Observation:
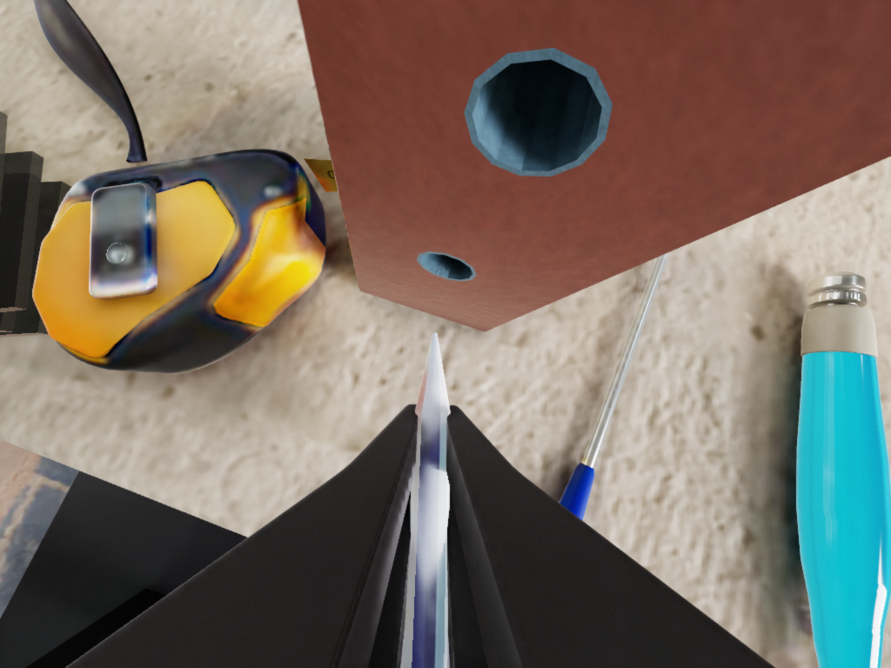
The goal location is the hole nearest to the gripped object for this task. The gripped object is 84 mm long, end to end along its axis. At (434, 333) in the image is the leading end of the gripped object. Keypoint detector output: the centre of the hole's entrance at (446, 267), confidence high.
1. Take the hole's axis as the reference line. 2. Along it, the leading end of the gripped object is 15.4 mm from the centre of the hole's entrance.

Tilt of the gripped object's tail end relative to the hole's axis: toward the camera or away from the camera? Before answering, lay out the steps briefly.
If it were straight, the gripped object would be seen about 80° from end-on
It's seen about 72° from end-on
Its tail end leans 80 - 72 = 8° toward the camera, so its leading end points away from the camera
Answer: toward

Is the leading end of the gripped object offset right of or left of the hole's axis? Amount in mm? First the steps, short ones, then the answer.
Leading end at (434, 333), hole at (446, 267)
Gap along the axis ≈ 15.4 mm
Pushed straight in, it lands at (452, 272)
Its miss has a component of 7.5 px right
Scale that way ≈ 4.25 px/mm
Offset = 7.5 / 4.25 = 1.8 mm
Answer: 1.8 mm right

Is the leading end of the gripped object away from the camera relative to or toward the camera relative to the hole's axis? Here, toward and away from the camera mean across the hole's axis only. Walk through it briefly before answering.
Leading end at (434, 333), hole at (446, 267)
Gap along the axis ≈ 15.4 mm
Pushed straight in, it lands at (452, 272)
Its miss has a component of 2.4 px away from the camera
Scale that way ≈ 1.63 px/mm
Offset = 2.4 / 1.63 = 1.5 mm
Answer: away

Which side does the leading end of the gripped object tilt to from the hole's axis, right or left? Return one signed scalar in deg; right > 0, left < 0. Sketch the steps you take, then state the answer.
Leading end at (434, 333)
50 mm back along its center line: (427, 597)
If it were straight, that would be at (365, 570)
The difference has a component of 62.4 px right
At about 5.27 px/mm, that's 62.4 / 5.27 = 11.8 mm
Its tail end leans asin(11.8 / 50) = 14° that way, so its leading end points left
Answer: -14

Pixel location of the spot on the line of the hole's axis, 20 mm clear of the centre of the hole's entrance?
(422, 349)

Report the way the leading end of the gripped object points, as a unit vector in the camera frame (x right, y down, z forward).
[0.02, -0.95, 0.31]

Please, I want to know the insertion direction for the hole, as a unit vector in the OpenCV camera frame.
[0.27, -0.94, 0.19]
